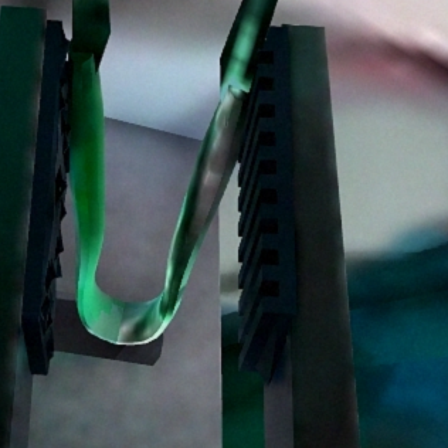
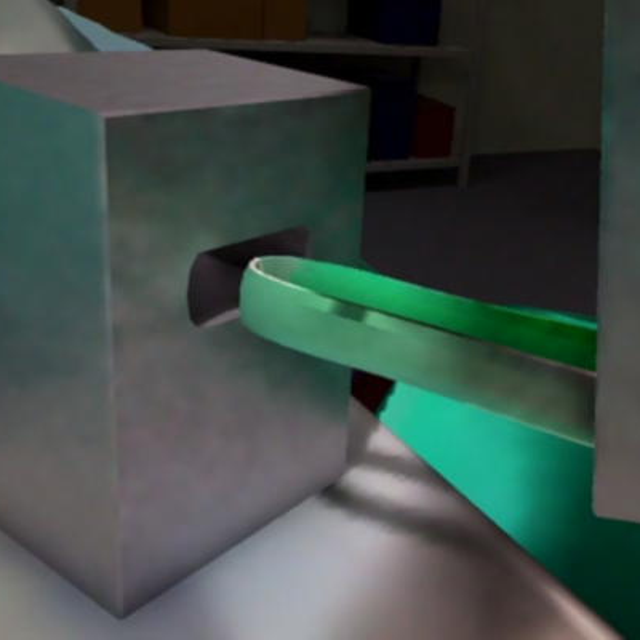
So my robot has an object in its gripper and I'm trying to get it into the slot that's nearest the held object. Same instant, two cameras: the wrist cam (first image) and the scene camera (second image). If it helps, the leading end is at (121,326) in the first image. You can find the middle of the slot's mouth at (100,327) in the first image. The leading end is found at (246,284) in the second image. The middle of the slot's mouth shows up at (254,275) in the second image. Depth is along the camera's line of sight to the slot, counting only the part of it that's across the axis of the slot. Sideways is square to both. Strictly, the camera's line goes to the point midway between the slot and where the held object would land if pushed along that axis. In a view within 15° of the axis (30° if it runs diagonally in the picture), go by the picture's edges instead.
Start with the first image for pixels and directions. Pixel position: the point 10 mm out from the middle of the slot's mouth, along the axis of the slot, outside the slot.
(116,305)
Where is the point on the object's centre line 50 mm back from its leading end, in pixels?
(145,174)
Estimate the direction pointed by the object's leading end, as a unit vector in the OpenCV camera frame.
[-0.18, 0.56, 0.81]
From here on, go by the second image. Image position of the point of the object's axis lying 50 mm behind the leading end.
(552,371)
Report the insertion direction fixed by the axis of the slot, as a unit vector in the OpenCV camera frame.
[-0.84, -0.27, 0.47]
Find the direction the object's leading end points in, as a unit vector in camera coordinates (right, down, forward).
[-0.94, -0.24, 0.24]
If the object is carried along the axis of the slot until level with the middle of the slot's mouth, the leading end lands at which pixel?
(236,279)
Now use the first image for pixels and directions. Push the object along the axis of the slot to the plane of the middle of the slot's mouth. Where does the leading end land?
(118,331)
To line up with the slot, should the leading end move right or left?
Left
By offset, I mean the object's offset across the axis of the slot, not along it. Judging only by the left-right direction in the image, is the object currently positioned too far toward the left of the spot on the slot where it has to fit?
No
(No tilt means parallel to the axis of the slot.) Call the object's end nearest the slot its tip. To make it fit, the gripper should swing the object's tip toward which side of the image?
Left
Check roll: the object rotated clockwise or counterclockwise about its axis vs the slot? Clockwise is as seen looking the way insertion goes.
Clockwise
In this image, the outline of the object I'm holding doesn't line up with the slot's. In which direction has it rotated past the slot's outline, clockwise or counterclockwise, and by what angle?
Clockwise, 8°.
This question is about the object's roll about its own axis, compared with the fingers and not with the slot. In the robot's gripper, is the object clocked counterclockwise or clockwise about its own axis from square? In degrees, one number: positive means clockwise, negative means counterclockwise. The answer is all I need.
+7
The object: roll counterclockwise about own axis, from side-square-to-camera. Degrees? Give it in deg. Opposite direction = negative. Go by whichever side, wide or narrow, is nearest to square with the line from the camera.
-2
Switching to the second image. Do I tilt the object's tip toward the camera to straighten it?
No.
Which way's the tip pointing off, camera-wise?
Toward the camera.
